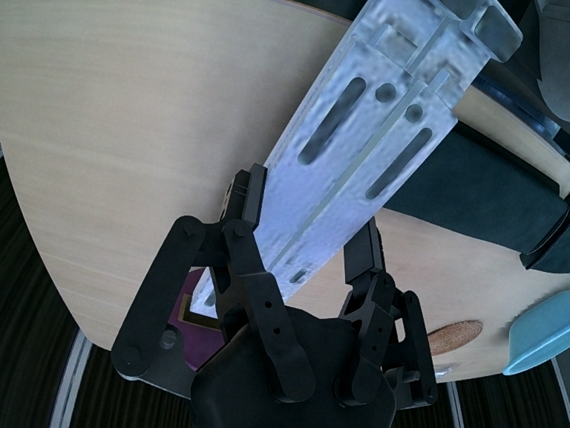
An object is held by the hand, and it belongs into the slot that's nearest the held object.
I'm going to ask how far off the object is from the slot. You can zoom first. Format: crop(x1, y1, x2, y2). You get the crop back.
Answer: crop(170, 40, 480, 350)
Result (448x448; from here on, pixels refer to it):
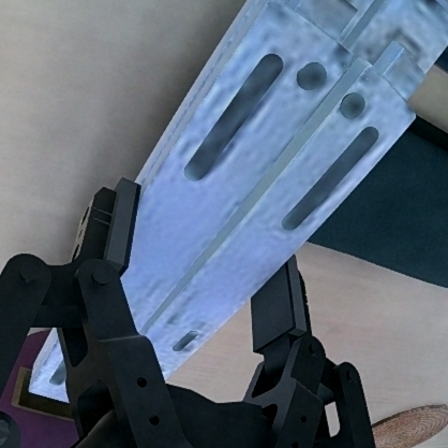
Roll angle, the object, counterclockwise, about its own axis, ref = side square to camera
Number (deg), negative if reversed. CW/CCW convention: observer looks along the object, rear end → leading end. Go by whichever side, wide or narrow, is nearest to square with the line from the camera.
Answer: 27
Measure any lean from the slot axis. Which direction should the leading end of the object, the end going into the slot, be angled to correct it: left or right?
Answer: right
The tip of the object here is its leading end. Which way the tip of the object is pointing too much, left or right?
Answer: It points too much to the left.
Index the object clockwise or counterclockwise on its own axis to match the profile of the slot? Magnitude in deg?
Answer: clockwise, 1°
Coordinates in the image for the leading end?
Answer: (78, 391)
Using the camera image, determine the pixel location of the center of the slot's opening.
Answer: (73, 400)
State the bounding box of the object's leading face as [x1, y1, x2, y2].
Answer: [27, 363, 125, 417]
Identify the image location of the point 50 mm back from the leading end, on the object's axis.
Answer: (109, 352)
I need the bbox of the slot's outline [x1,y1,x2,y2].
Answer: [17, 370, 125, 429]
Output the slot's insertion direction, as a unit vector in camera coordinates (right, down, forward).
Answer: [-0.39, 0.68, 0.62]
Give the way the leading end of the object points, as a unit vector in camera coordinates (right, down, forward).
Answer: [-0.47, 0.64, 0.60]
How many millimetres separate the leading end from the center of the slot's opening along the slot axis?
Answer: 9.9 mm
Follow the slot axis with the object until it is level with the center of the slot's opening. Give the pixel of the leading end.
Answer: (75, 398)
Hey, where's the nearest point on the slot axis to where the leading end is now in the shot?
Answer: (77, 393)
